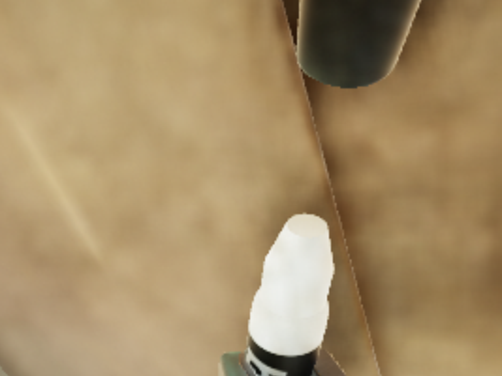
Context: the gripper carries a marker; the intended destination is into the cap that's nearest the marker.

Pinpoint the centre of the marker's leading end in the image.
(307, 225)
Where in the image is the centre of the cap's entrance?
(345, 57)
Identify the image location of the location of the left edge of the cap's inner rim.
(298, 51)
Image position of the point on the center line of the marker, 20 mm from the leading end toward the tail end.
(291, 301)
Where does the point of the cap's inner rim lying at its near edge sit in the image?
(339, 85)
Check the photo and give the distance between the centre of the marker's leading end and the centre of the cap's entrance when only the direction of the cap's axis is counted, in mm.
33.2
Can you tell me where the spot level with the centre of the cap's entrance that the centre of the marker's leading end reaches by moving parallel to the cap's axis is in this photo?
(342, 68)
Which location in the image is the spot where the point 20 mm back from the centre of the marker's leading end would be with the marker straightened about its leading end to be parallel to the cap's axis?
(292, 290)
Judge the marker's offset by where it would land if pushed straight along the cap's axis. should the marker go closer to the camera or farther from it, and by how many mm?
farther from the camera, 2.9 mm
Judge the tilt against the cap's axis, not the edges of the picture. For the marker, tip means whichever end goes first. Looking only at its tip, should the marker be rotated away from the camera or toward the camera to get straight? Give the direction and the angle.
Toward the camera, 10°
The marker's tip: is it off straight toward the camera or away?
Away, by 10°.
